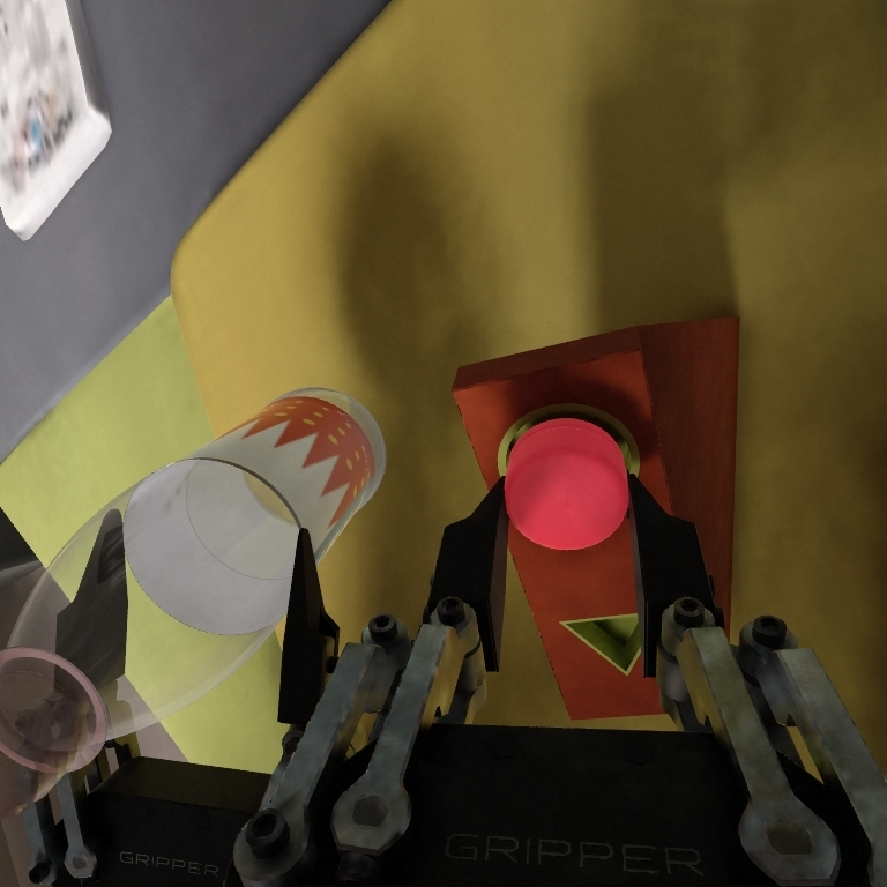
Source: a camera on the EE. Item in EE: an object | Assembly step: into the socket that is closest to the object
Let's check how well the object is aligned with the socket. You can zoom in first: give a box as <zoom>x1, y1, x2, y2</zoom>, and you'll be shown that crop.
<zoom>460, 350, 700, 590</zoom>
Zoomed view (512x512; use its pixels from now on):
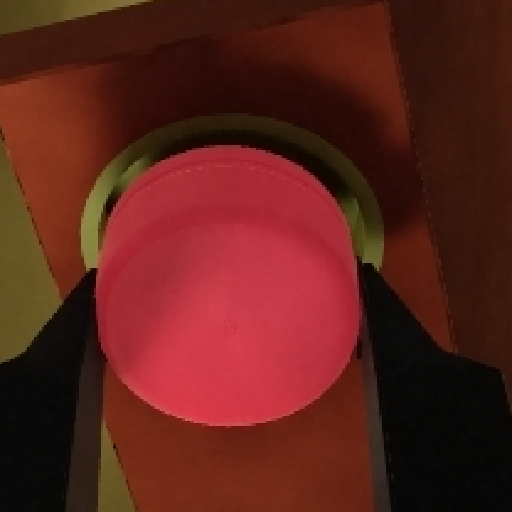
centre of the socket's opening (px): (229, 243)
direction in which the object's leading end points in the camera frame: [0.16, -0.48, 0.86]
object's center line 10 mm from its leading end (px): (225, 293)
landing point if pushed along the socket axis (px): (226, 230)
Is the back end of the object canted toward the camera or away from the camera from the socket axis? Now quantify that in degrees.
toward, 4°
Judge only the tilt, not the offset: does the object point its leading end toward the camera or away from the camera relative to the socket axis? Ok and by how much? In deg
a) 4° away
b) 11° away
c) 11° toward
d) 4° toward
a
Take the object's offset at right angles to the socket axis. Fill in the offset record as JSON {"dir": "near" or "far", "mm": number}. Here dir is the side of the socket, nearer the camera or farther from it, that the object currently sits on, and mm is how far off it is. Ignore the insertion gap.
{"dir": "near", "mm": 2.2}
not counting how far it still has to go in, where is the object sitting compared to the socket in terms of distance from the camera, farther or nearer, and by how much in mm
nearer, 2.2 mm
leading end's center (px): (225, 252)
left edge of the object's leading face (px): (103, 250)
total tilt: 4°
